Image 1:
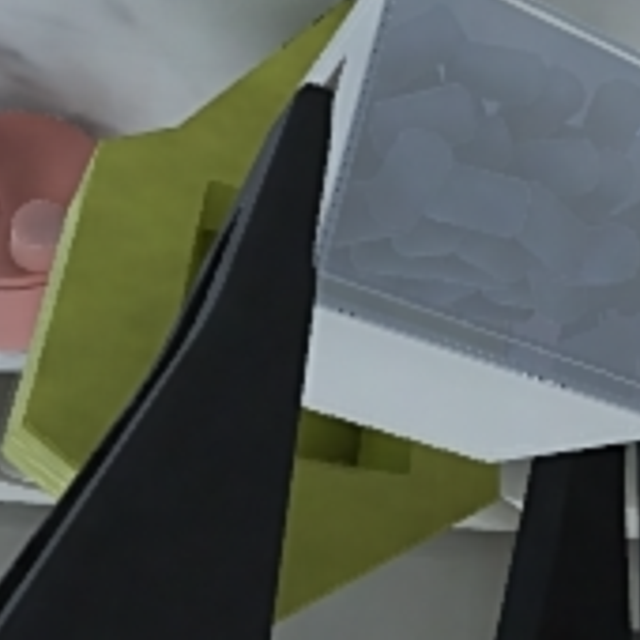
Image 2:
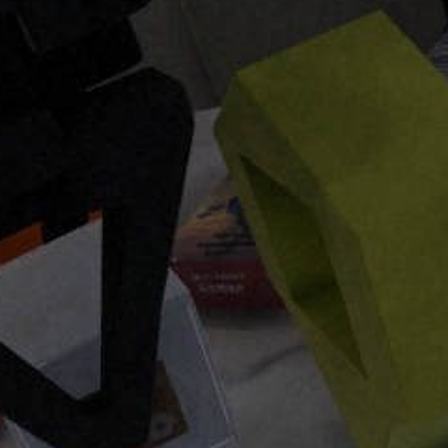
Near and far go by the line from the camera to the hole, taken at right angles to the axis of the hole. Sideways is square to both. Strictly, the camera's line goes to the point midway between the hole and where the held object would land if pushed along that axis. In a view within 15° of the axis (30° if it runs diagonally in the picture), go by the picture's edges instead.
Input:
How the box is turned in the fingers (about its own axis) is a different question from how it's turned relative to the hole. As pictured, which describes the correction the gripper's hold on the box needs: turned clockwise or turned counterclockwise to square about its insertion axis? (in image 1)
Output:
It needs to be turned counterclockwise.
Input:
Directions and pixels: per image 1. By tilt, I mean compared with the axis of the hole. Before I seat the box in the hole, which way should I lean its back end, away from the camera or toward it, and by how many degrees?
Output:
Away from the camera, by 4 degrees.
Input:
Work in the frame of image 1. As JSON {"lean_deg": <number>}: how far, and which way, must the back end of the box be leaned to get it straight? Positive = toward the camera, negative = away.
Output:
{"lean_deg": -4}
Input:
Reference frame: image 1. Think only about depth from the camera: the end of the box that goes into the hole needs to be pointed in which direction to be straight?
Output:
Toward the camera
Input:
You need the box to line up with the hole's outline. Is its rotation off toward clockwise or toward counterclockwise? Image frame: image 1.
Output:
It's off toward clockwise.
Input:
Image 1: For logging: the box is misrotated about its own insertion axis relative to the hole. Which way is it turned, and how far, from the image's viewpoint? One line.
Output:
clockwise 6 degrees
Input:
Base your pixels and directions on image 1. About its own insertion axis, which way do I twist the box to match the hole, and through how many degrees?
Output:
Counterclockwise, through 6 degrees.
